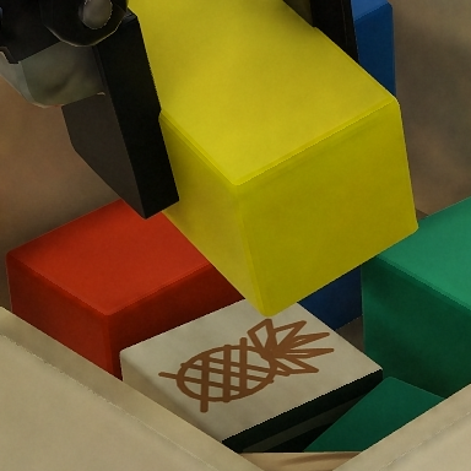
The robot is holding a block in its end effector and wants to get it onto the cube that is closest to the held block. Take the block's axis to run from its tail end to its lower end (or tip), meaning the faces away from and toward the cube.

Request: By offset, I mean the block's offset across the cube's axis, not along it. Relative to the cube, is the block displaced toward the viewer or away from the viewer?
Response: Away from the viewer

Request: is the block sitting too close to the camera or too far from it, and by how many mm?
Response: too far from the camera, 18.1 mm

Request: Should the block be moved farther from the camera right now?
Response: No

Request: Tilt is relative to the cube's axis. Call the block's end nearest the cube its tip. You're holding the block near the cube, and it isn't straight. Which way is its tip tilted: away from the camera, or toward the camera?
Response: away

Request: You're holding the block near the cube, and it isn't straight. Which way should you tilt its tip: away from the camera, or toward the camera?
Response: toward

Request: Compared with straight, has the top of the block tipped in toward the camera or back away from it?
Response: It has tipped 13.8 degrees in toward the camera.

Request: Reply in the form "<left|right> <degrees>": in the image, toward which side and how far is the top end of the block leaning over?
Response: left 4.4

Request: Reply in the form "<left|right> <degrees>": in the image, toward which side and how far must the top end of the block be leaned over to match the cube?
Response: right 4.4

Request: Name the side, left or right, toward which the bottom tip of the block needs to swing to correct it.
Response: left
